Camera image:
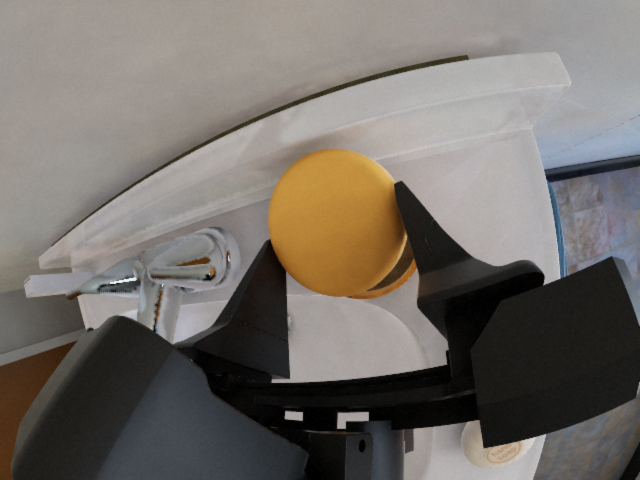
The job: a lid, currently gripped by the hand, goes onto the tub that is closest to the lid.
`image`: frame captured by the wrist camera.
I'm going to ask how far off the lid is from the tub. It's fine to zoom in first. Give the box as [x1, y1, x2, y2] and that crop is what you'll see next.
[180, 50, 490, 360]
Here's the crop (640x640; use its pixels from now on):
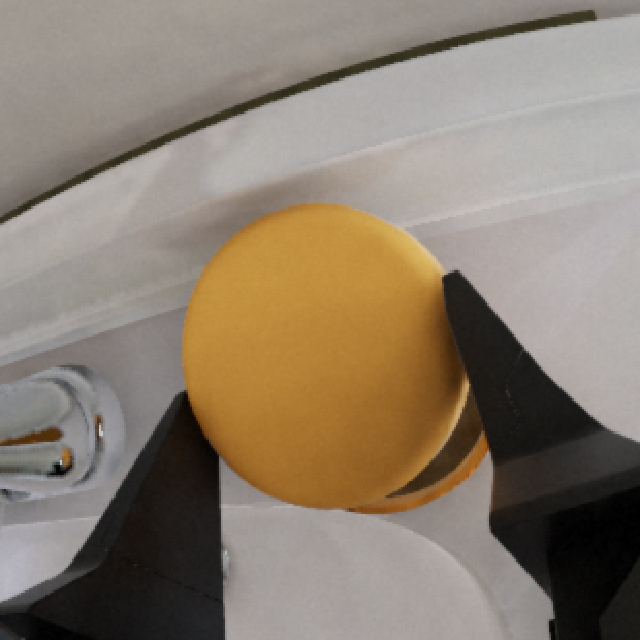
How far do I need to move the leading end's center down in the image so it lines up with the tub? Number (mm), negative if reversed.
+7.9
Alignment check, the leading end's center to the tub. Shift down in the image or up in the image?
down
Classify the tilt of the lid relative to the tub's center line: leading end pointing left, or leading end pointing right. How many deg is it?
right, 9°
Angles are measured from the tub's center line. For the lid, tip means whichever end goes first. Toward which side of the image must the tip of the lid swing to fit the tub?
Left
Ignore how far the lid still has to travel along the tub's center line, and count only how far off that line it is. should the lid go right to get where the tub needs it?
yes
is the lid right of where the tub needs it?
no
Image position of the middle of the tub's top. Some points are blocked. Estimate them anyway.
(368, 387)
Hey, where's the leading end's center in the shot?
(324, 356)
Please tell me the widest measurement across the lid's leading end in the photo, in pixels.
290 px
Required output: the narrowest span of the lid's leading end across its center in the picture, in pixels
264 px
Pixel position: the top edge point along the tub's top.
(368, 254)
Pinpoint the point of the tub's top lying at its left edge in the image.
(245, 384)
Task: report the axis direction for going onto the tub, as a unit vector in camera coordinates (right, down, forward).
[0.32, -0.07, 0.94]
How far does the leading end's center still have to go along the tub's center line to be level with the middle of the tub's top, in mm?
Can't tell exactly when looking along the axis: roughly 2 to 18 mm. A side view would settle it.
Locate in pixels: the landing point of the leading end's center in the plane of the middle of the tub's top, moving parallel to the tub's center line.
(331, 355)
